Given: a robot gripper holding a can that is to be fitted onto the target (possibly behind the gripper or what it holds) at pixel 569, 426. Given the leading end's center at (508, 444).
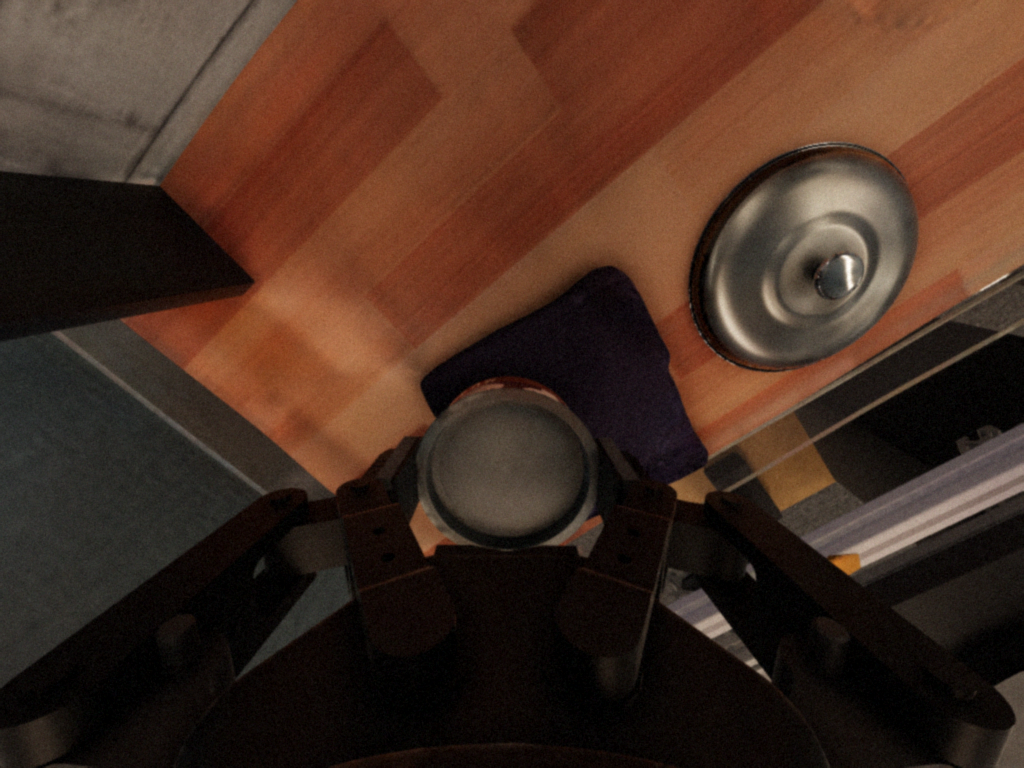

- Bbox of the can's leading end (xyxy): [438, 376, 578, 506]
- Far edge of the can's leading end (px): (519, 505)
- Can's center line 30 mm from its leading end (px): (507, 477)
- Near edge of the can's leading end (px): (496, 376)
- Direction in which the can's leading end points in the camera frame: [0.00, -0.25, 0.97]
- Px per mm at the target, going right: 2.2
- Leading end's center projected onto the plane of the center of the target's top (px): (508, 434)
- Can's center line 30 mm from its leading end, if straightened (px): (508, 488)
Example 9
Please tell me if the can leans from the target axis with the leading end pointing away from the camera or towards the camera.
Away
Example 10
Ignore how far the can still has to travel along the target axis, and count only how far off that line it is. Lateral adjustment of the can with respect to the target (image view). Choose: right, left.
Right
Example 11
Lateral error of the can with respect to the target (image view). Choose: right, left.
Left
